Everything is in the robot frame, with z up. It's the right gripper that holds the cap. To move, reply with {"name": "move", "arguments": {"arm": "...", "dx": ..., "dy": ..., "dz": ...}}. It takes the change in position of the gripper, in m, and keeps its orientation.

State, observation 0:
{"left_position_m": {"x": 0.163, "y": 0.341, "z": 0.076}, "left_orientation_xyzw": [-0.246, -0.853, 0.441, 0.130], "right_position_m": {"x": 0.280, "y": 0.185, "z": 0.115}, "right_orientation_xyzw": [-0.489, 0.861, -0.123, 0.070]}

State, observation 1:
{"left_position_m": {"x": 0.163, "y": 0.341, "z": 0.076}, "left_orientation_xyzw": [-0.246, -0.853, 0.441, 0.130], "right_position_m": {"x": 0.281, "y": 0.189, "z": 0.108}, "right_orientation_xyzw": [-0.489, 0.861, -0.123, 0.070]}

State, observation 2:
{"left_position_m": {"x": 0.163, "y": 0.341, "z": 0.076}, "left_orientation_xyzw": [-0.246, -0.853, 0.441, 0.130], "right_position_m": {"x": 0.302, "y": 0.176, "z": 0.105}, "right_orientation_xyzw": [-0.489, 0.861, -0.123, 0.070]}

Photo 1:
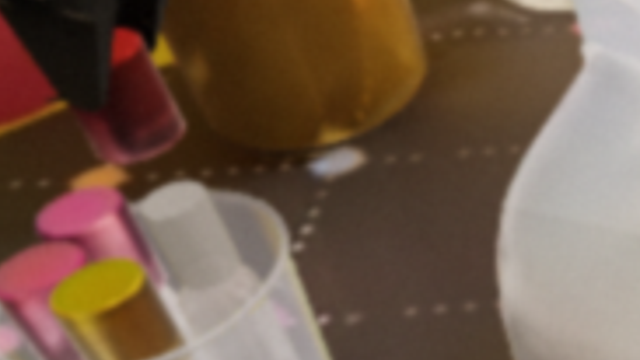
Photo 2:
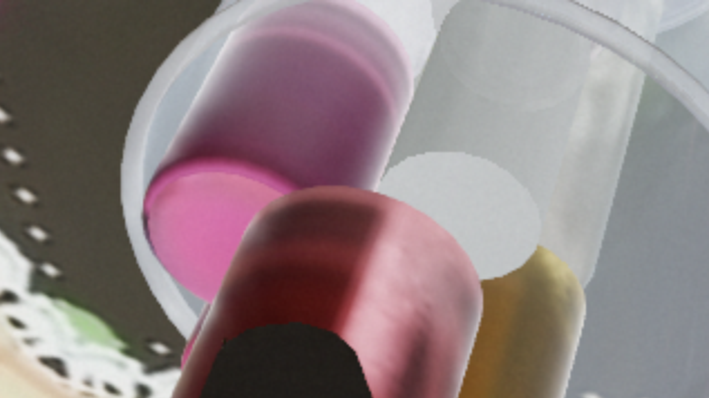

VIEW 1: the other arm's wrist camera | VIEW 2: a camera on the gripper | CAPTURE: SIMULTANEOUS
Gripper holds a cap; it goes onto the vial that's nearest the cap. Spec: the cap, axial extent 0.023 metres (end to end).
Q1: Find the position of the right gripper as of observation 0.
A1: {"x": 0.280, "y": 0.185, "z": 0.115}
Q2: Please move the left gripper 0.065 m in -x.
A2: {"name": "move", "arguments": {"arm": "left", "dx": -0.065, "dy": 0.000, "dz": 0.000}}
